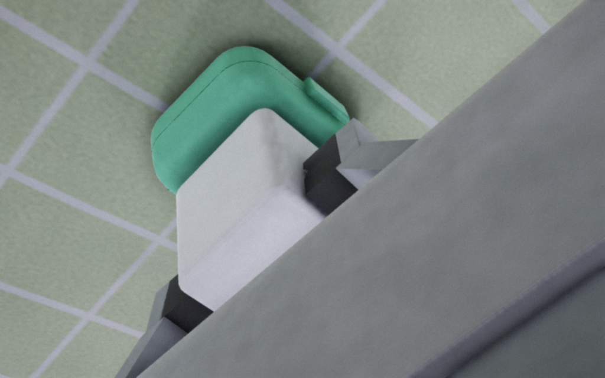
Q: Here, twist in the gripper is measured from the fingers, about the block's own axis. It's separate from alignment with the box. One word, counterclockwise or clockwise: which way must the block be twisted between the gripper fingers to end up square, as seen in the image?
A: clockwise
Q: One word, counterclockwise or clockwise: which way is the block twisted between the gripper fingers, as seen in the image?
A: counterclockwise
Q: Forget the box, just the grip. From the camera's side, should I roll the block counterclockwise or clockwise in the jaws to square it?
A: clockwise
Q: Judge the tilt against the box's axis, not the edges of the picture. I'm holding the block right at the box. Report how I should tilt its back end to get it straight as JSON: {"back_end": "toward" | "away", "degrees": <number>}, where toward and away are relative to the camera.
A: {"back_end": "away", "degrees": 7}
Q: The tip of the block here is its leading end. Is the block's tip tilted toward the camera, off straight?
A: No.
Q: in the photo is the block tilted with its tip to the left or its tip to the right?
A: right
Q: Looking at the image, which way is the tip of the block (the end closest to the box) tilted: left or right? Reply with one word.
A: right
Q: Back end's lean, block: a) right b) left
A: b
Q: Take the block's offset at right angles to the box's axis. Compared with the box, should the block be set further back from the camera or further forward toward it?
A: Further back
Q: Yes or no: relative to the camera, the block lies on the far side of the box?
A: No
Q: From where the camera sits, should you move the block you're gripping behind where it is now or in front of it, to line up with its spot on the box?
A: Behind
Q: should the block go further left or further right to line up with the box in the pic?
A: further right
